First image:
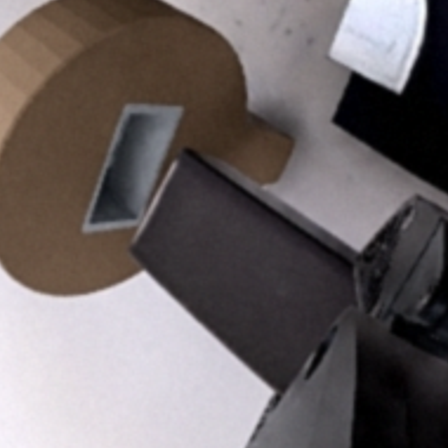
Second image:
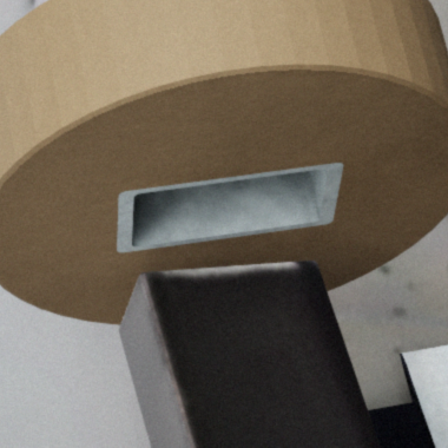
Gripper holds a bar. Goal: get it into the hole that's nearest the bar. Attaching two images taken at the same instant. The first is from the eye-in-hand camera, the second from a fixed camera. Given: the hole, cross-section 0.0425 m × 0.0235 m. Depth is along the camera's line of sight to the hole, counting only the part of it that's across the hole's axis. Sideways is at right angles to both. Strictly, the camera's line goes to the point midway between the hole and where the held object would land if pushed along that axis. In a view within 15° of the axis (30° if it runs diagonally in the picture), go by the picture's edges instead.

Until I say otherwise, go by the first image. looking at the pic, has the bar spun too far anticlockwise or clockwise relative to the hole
clockwise
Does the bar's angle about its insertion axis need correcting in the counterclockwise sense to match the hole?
Yes.
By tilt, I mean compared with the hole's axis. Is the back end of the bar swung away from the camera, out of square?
No
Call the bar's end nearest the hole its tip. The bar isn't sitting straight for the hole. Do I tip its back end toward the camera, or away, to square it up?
Away
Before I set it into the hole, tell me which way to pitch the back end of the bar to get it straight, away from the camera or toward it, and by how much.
Away from the camera by 7°
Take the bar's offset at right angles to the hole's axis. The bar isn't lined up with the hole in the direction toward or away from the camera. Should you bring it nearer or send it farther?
Nearer
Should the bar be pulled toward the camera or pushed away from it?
pulled
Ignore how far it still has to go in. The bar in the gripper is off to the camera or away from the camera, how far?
Away from the camera, 10.1 mm.
